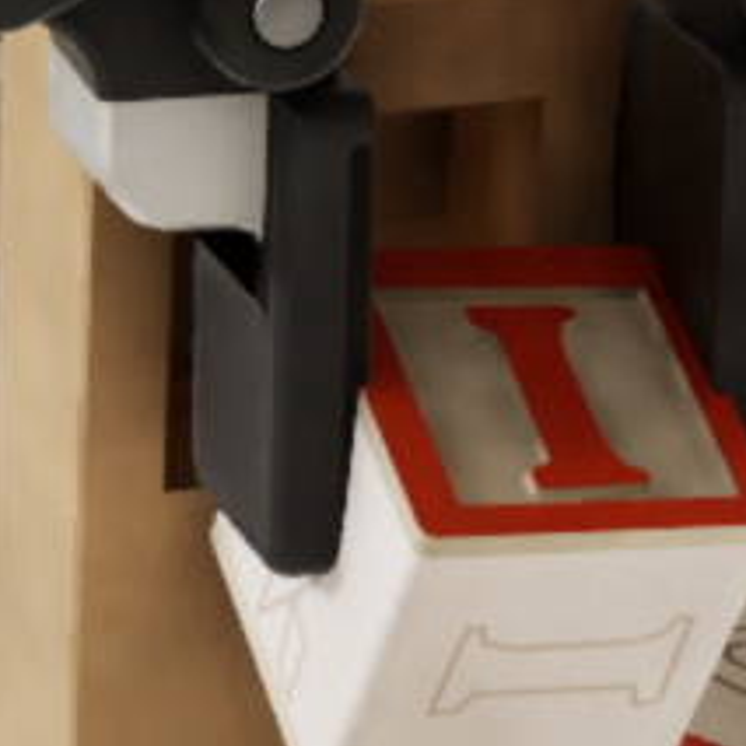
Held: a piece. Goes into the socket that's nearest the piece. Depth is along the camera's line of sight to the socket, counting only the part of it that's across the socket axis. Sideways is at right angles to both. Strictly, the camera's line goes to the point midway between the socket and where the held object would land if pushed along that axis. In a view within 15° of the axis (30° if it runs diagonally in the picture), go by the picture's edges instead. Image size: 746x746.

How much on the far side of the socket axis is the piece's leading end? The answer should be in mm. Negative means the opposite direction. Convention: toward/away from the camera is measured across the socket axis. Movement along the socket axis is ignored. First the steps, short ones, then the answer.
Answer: Leading end at (430, 387), socket at (353, 295)
Gap along the axis ≈ 6.6 mm
Pushed straight in, it lands at (400, 349)
Its miss has a component of 71.3 px away from the camera
Scale that way ≈ 10.52 px/mm
Offset = 71.3 / 10.52 = 6.8 mm
=> 6.8

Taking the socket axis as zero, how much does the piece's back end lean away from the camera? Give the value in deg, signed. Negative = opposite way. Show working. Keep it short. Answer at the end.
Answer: Leading end at (430, 387)
20 mm back along its center line: (510, 576)
If it were straight, that would be at (528, 509)
The difference has a component of 49.5 px away from the camera
At about 10.56 px/mm, that's 49.5 / 10.56 = 4.7 mm
Its back end leans asin(4.7 / 20) = 14° that way, so its leading end points towards the camera
=> 14

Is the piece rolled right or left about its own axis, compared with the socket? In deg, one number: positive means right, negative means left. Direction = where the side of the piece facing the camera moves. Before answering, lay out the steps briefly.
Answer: Across its leading end, its midline runs from (254, 391) to (600, 383)
Matched to the socket, that would run from (250, 406) to (605, 368)
So it's rolled about 6° right
=> 6

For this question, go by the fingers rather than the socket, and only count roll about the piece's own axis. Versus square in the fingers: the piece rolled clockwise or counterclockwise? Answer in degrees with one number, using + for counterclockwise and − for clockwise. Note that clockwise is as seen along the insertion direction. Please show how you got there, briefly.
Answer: Across its leading end, its midline runs from (254, 391) to (600, 383)
Square in the fingers, that would run from (249, 408) to (605, 367)
So it's rolled about 7° clockwise
=> -7

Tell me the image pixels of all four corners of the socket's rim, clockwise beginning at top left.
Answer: (177, 132), (545, 96), (517, 446), (162, 493)

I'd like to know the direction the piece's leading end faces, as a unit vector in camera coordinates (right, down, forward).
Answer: [-0.34, -0.71, 0.61]

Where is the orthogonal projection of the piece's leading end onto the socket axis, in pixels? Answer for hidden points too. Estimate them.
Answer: (383, 333)
